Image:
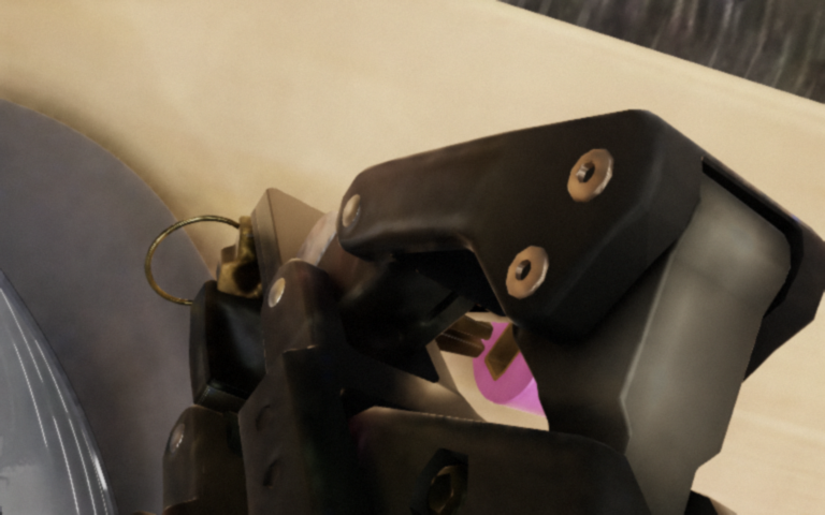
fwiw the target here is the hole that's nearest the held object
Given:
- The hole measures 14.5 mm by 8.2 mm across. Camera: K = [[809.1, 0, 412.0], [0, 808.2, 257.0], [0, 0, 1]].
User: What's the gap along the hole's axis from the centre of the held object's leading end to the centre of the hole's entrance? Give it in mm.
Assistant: 8.9 mm

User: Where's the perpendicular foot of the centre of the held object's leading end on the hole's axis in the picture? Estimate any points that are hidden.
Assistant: (479, 337)

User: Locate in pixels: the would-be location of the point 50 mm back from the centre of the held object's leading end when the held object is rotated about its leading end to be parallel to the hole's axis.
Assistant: (295, 276)

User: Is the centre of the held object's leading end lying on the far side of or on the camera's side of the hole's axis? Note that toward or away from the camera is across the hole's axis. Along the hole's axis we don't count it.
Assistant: Camera's side

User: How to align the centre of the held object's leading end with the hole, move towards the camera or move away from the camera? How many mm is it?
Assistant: Away, 2.5 mm

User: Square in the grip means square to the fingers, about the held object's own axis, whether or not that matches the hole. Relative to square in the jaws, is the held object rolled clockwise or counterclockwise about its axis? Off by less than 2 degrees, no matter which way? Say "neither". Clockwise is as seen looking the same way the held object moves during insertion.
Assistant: Clockwise

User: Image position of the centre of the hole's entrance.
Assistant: (507, 346)

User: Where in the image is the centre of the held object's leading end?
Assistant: (484, 338)

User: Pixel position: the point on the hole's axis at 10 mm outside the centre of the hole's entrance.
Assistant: (475, 335)

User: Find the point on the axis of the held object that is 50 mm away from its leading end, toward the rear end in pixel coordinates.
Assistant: (295, 275)

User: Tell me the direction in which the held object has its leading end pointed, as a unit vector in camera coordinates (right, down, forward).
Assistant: [0.83, 0.31, 0.46]

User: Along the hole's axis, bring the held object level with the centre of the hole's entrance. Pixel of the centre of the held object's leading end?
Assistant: (513, 347)
